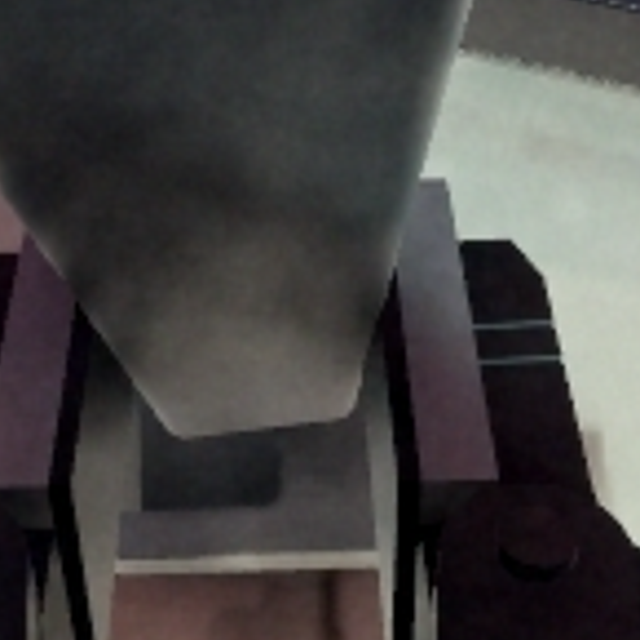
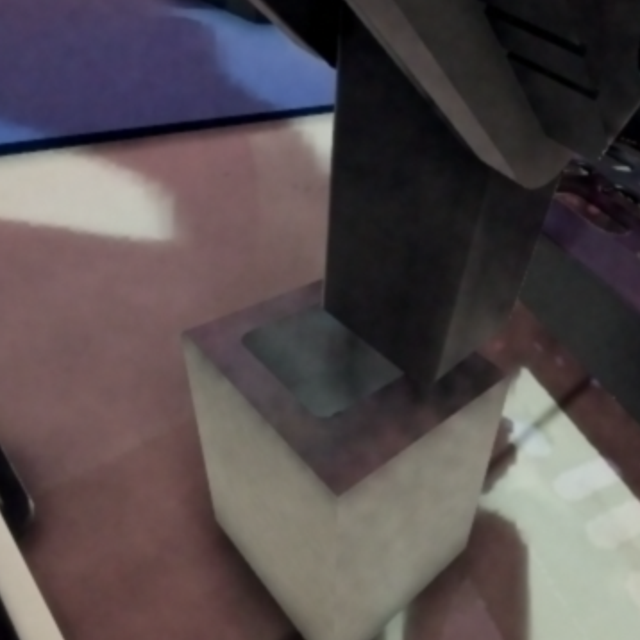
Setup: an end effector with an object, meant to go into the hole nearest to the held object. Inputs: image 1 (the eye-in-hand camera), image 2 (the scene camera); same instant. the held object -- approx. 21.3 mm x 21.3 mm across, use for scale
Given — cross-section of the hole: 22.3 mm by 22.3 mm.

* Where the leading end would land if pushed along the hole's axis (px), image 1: (259, 347)
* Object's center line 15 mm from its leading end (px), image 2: (436, 228)
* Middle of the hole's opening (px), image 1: (184, 414)
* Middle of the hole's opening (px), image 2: (339, 345)
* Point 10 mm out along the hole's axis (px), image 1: (169, 403)

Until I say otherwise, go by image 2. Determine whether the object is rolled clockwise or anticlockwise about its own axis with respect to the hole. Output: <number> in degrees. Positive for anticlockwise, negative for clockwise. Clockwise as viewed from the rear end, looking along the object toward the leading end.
5.2
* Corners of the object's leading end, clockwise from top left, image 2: (314, 304), (414, 253), (514, 319), (425, 390)

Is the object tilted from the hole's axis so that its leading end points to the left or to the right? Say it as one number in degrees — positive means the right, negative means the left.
-3.3

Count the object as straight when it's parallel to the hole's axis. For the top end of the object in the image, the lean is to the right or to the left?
right
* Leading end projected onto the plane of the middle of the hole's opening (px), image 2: (413, 356)

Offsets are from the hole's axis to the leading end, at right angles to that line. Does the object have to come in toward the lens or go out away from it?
out

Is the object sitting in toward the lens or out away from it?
in
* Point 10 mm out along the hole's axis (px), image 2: (340, 294)
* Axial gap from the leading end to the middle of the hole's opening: 8.9 mm
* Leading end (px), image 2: (419, 312)

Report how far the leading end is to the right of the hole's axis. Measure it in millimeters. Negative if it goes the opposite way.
11.7
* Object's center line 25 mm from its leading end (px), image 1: (243, 290)
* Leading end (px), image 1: (250, 334)
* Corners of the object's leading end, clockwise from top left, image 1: (145, 253), (332, 229), (357, 416), (166, 440)

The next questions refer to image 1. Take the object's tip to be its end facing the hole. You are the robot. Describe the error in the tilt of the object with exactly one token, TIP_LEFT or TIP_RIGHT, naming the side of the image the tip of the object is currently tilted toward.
TIP_LEFT

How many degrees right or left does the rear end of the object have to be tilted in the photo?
5.4° left.
